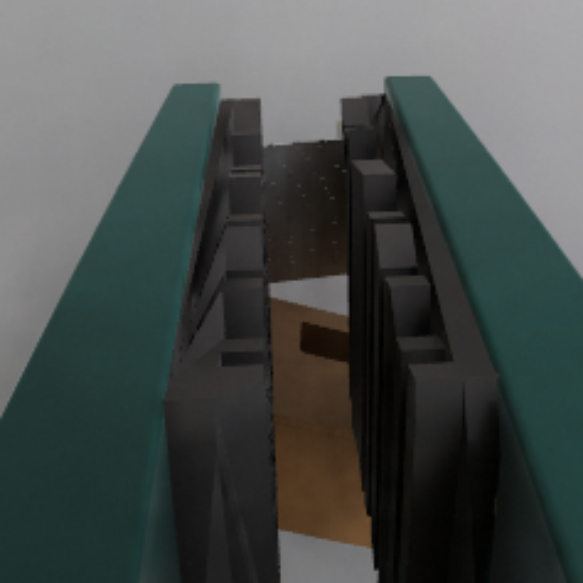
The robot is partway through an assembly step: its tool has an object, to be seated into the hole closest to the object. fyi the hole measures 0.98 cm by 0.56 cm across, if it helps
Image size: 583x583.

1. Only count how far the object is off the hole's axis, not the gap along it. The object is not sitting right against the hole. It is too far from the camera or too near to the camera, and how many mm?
Too near to the camera, by 1.8 mm.
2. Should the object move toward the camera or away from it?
away
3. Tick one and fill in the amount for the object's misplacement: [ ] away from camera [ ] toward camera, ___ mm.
Toward camera, 1.8 mm
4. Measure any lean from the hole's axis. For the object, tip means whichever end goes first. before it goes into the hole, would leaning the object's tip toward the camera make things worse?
no
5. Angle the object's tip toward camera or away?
toward
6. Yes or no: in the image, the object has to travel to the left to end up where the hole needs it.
No
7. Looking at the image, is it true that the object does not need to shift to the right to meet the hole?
No
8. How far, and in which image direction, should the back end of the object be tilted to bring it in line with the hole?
16° to the right
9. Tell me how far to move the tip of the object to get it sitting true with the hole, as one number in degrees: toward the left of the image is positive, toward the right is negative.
16°
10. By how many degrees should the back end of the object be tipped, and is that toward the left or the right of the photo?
16°, toward the right.
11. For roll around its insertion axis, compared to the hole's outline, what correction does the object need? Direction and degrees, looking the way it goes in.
Clockwise 12°
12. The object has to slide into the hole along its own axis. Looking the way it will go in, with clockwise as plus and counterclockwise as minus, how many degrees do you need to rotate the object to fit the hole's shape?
+12°
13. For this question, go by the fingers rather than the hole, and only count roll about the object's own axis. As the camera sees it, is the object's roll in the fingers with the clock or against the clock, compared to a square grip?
against the clock
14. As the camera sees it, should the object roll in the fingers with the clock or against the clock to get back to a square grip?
with the clock
